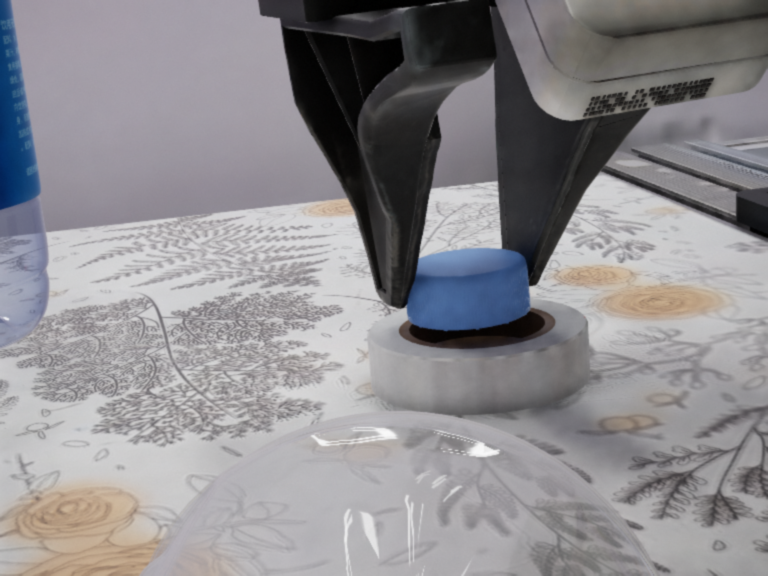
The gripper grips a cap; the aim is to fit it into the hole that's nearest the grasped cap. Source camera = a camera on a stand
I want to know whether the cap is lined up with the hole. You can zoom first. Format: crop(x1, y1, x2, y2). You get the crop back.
crop(320, 170, 560, 410)
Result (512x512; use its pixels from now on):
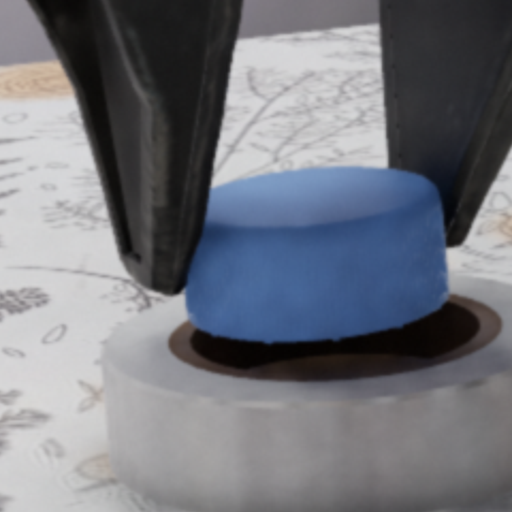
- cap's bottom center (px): (318, 304)
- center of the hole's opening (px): (334, 331)
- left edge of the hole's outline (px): (189, 340)
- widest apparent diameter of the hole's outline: 290 px
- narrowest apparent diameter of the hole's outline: 81 px
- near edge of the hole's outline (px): (337, 373)
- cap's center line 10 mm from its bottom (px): (311, 226)
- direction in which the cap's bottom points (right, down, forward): [0.10, 0.96, 0.25]
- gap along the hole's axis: 3 mm
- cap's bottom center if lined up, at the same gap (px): (332, 305)
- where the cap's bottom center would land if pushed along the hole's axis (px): (319, 330)

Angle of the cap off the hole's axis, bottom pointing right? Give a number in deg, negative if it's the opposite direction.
1.5

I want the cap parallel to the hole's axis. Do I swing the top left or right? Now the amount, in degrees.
1.5° right

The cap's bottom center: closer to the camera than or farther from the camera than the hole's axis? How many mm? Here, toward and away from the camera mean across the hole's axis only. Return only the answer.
1 mm farther

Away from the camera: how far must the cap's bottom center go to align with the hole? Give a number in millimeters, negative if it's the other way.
-1
